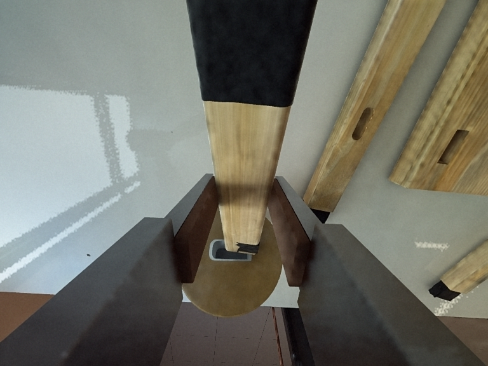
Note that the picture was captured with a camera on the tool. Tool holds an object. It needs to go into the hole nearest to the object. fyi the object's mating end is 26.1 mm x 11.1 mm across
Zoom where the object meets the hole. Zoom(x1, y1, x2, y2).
zoom(190, 160, 320, 290)
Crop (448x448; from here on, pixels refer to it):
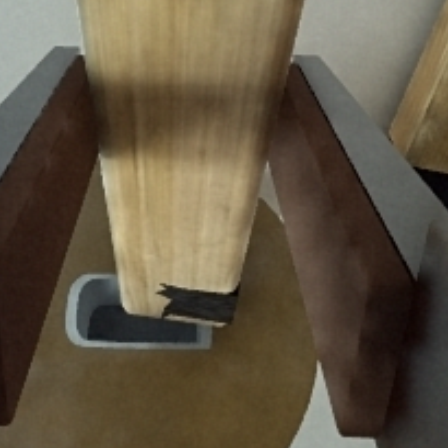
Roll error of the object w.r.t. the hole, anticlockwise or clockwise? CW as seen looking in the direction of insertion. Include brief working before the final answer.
Across its leading end, its midline runs from (124, 292) to (231, 307)
Matched to the hole, that would run from (123, 299) to (231, 300)
So it's rolled about 7° clockwise
Final answer: Clockwise
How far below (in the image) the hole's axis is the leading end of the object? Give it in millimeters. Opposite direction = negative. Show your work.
Leading end at (177, 300), hole at (139, 308)
Gap along the axis ≈ 2.4 mm
Pushed straight in, it lands at (177, 303)
Its miss has a component of 6.1 px toward the top of the picture
Scale that way ≈ 4.4 px/mm
Offset = 6.1 / 4.4 = 1.4 mm
Final answer: -1.4
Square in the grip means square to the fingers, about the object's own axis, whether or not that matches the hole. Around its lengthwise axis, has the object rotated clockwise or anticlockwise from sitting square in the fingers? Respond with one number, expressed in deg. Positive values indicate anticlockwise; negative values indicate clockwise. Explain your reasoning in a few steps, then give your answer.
Across its leading end, its midline runs from (124, 292) to (231, 307)
Square in the fingers, that would run from (123, 298) to (231, 302)
So it's rolled about 6° clockwise
Final answer: -6
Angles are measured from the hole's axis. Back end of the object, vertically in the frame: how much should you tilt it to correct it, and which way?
6°, down
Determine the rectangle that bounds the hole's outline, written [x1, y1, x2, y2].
[75, 278, 201, 342]
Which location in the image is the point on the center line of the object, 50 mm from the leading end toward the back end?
(181, 186)
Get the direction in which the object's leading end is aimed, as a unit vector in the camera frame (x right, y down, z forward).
[-0.03, 0.68, 0.73]
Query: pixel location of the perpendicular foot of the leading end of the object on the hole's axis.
(138, 306)
